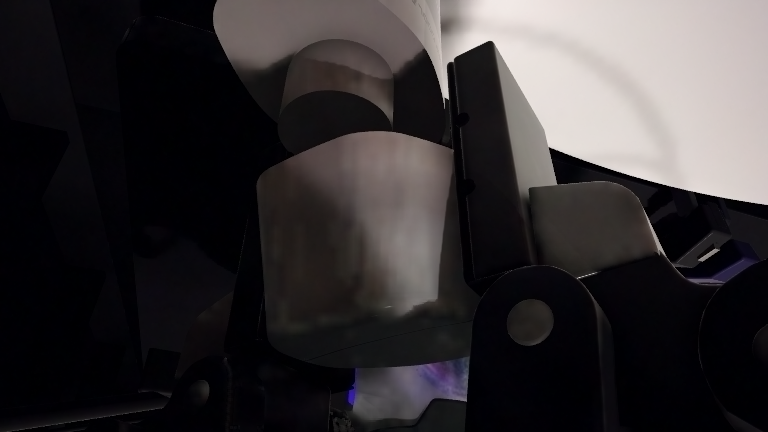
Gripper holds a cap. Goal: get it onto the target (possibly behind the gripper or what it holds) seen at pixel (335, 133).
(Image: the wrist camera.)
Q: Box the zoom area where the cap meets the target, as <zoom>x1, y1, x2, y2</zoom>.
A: <zoom>140, 42, 530, 432</zoom>
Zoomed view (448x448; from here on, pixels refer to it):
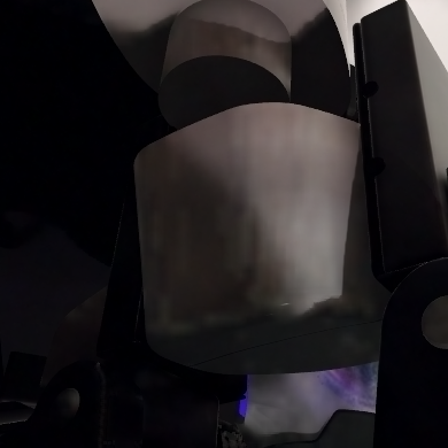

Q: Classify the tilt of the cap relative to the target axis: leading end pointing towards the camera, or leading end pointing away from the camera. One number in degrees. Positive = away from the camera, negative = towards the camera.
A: -12

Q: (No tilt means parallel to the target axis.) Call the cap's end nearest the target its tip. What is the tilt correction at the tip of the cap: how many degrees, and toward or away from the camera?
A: 12° away from the camera

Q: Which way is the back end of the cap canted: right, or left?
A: It's canted right.

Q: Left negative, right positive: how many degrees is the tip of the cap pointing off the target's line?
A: -10°

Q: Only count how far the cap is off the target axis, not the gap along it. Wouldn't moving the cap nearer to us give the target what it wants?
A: Yes

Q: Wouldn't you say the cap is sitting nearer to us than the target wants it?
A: No
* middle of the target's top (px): (224, 105)
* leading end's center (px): (293, 187)
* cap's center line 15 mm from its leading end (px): (311, 298)
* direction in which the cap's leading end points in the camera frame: [-0.14, -0.91, 0.38]
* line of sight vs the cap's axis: 67°
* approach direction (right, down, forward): [0.02, -0.82, 0.57]
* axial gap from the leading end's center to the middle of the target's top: 11 mm
